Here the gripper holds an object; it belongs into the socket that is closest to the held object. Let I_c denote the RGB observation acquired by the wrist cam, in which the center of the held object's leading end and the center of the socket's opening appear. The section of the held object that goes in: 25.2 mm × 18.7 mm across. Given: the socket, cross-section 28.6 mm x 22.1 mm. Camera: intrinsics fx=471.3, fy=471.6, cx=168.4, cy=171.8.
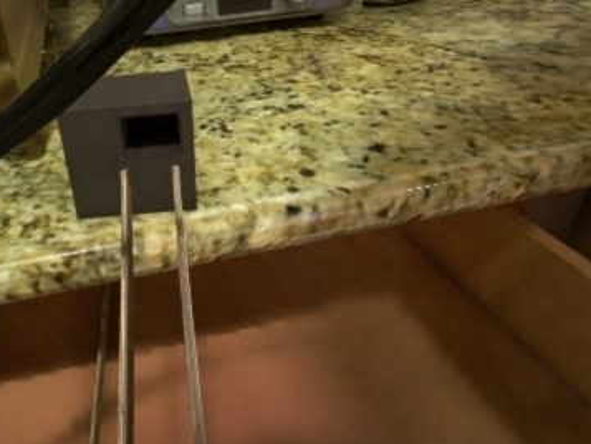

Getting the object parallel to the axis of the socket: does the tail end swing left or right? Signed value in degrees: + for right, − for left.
0

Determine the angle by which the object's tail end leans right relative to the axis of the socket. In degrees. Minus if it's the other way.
0

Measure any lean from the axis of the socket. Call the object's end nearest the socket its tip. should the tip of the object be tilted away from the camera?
yes

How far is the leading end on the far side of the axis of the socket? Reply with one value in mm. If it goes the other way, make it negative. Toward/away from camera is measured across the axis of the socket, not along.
6.5

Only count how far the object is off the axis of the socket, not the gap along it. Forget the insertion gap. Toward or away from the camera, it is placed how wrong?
Too far away from the camera
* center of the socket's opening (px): [151, 136]
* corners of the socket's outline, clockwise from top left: [119, 117], [178, 112], [181, 153], [125, 158]
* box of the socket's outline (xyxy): [119, 112, 181, 158]
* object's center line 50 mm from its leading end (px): [155, 277]
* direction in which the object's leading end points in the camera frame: [-0.06, -0.70, 0.71]
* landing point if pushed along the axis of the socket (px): [150, 147]
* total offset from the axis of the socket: 6.5 mm
